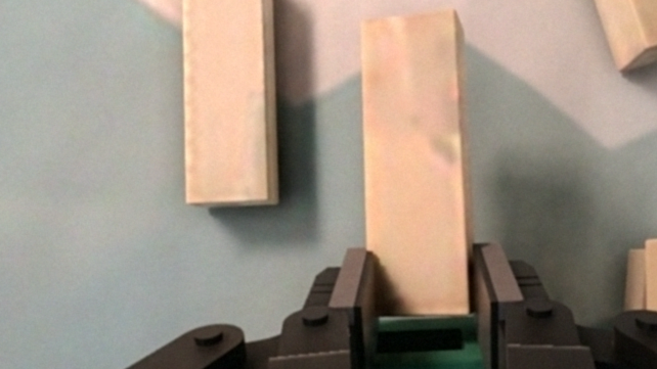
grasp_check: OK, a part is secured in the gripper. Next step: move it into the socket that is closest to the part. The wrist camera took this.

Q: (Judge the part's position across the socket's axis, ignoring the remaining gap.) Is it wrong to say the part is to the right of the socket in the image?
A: No
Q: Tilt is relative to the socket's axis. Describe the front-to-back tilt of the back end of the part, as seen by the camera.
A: Leaning away from the camera
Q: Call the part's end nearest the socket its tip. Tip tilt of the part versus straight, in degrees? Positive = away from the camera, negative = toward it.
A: -14.3°
